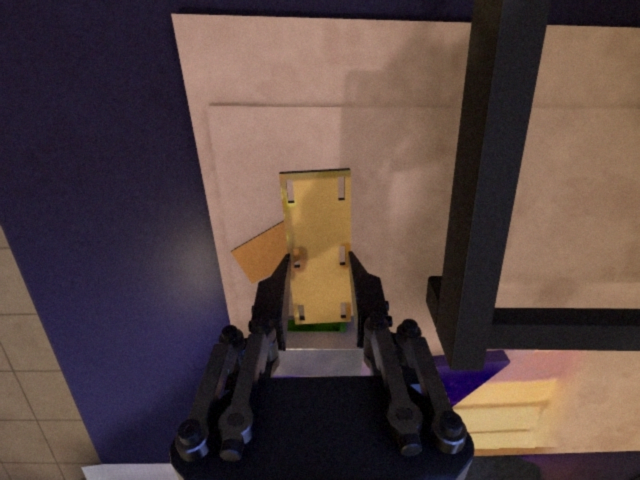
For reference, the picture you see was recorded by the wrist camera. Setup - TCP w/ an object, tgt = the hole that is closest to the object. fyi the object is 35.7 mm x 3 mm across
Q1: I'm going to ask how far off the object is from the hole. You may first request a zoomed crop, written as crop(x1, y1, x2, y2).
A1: crop(200, 110, 460, 370)
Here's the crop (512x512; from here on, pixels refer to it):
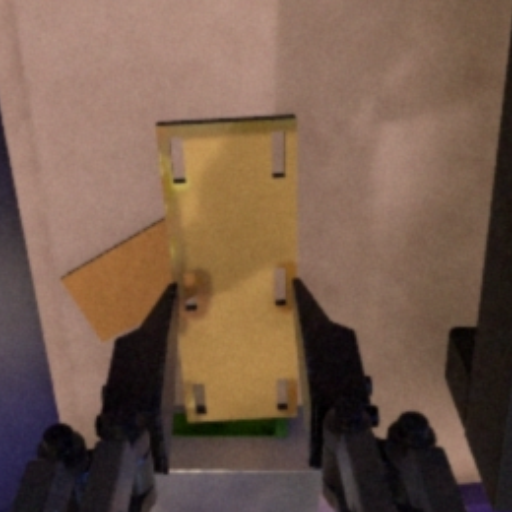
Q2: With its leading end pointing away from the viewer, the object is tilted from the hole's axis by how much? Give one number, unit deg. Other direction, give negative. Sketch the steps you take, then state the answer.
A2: If it were straight, the object would be seen about 31° from end-on
It's seen about 46° from end-on
Its back end leans 46 - 31 = 15° away from the viewer, so its leading end points toward the viewer
Answer: -15
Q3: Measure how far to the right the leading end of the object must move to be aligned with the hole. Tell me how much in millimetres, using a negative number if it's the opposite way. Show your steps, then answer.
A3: Leading end at [242, 416], hole at [214, 425]
Gap along the axis ≈ 3.3 mm
Pushed straight in, it lands at [242, 421]
Its miss has a component of 28.6 px to the right
Scale that way ≈ 3.04 px/mm
Offset = 28.6 / 3.04 = 9.4 mm
Answer: -9.4
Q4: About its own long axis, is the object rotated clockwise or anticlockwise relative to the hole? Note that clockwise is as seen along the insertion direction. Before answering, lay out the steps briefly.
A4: Across its leading end, its midline runs from [187, 419] to [296, 412]
Matched to the hole, that would run from [187, 416] to [296, 415]
So it's rolled about 4° anticlockwise
Answer: Anticlockwise
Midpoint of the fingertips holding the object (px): [235, 286]
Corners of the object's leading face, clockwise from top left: [187, 416], [296, 409], [297, 416], [187, 422]
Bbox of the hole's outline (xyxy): [152, 414, 275, 435]
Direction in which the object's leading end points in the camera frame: [0.04, 0.84, 0.54]
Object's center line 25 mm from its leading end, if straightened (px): [240, 372]
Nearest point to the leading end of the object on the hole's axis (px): [213, 419]
